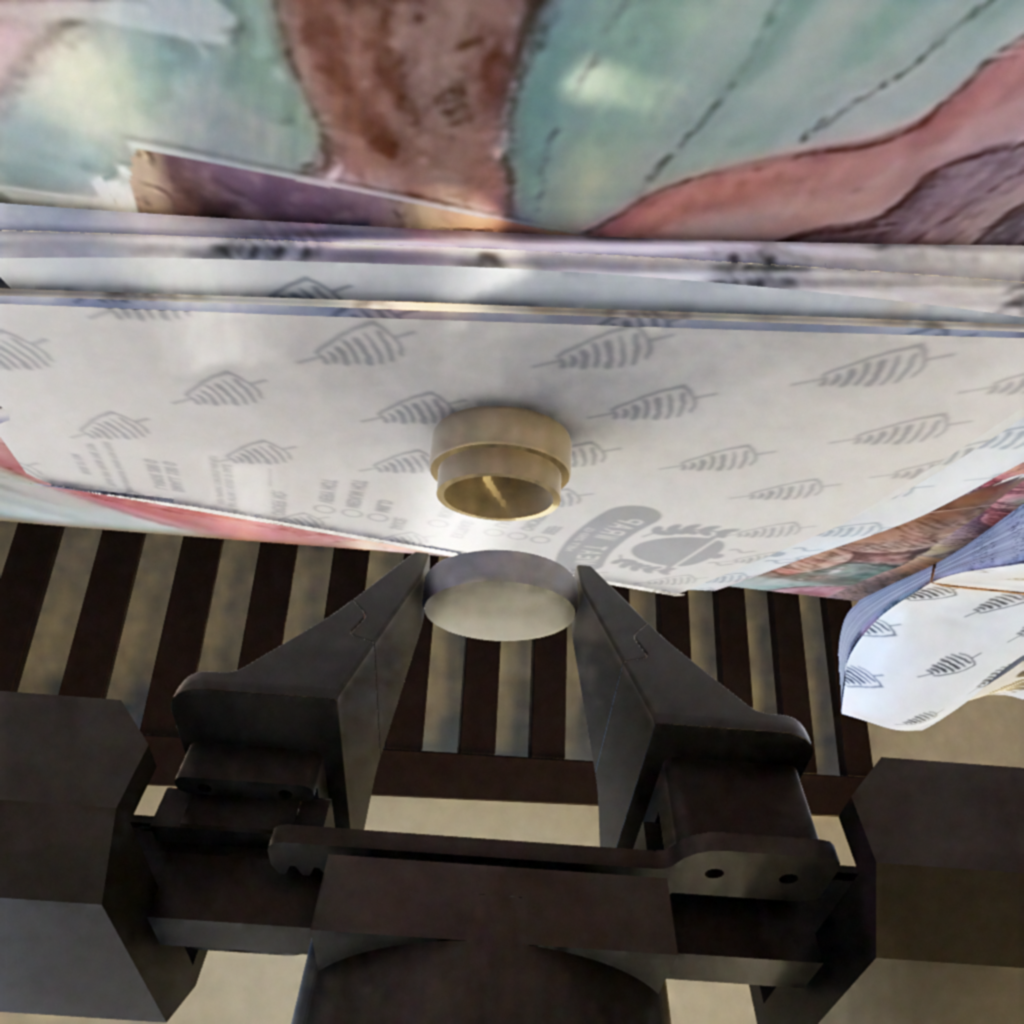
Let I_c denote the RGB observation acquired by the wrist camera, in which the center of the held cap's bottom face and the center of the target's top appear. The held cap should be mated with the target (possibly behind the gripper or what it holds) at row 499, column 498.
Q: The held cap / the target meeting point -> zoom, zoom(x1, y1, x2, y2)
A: zoom(340, 370, 630, 660)
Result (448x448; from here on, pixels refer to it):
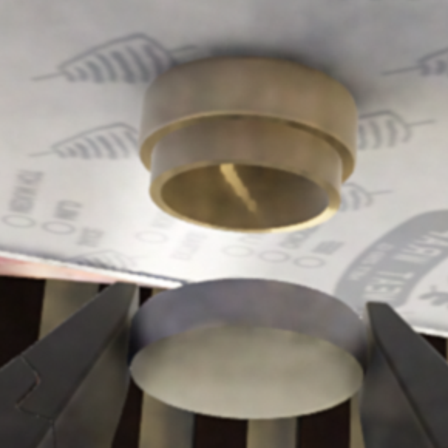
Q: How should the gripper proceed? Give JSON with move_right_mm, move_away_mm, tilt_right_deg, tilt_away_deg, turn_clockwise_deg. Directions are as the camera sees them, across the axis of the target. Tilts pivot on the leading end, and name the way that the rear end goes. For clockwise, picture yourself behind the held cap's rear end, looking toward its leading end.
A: {"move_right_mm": -1.9, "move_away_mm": -0.1, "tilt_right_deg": -1, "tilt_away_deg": 9, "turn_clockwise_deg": 0}
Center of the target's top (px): (244, 199)
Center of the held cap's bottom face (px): (248, 331)
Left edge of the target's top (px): (147, 194)
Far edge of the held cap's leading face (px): (245, 377)
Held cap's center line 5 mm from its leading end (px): (247, 358)
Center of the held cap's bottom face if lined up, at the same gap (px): (237, 330)
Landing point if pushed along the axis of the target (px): (255, 200)
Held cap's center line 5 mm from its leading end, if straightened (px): (247, 360)
